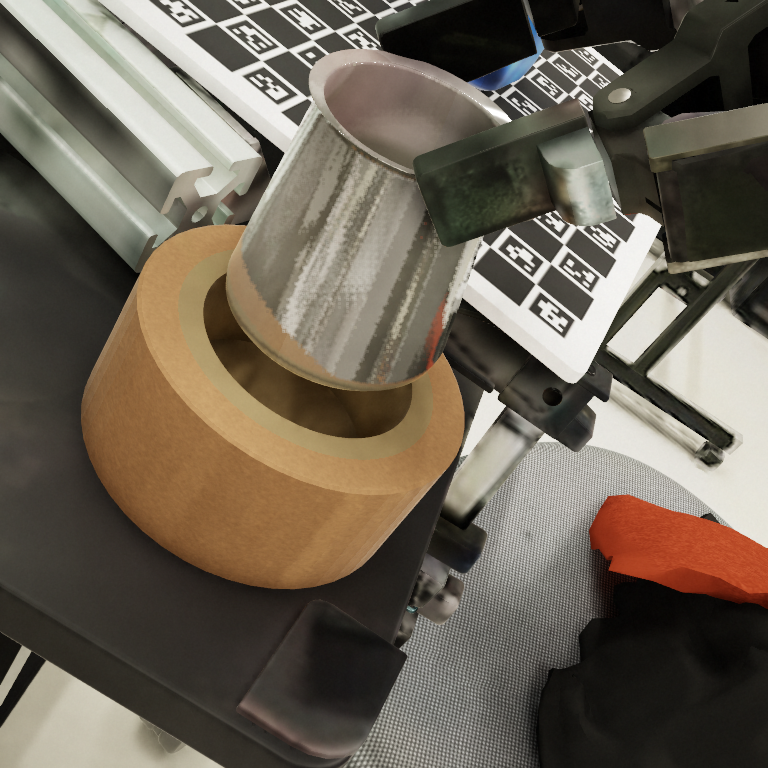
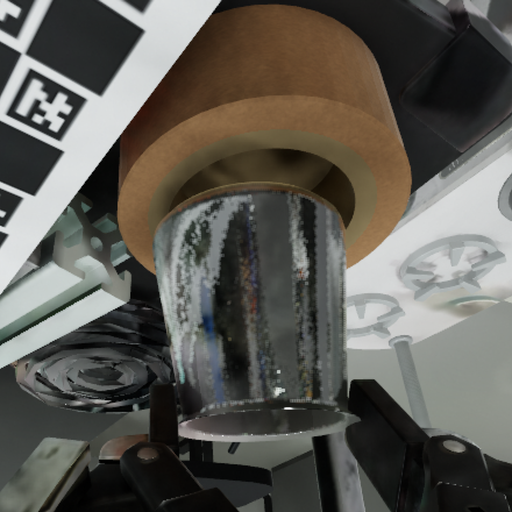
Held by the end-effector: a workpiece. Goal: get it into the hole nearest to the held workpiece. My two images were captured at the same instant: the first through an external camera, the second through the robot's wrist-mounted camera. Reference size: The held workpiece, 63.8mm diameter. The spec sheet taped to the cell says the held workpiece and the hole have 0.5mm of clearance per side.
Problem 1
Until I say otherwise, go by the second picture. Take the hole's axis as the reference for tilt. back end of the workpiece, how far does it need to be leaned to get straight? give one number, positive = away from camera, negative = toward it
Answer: -10°
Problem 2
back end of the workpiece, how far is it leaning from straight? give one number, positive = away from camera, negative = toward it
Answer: +10°
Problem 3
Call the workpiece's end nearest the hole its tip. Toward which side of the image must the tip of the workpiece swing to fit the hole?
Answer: Left
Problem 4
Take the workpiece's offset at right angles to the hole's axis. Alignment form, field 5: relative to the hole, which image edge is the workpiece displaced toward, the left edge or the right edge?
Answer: Left edge
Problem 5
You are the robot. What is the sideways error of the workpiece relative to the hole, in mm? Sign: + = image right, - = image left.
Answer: -5.3 mm
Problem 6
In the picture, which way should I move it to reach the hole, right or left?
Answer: right
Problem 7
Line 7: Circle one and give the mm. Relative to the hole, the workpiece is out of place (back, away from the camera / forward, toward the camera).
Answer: Forward, toward the camera, 4.6 mm
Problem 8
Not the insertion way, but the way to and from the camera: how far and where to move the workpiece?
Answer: 4.6 mm farther from the camera
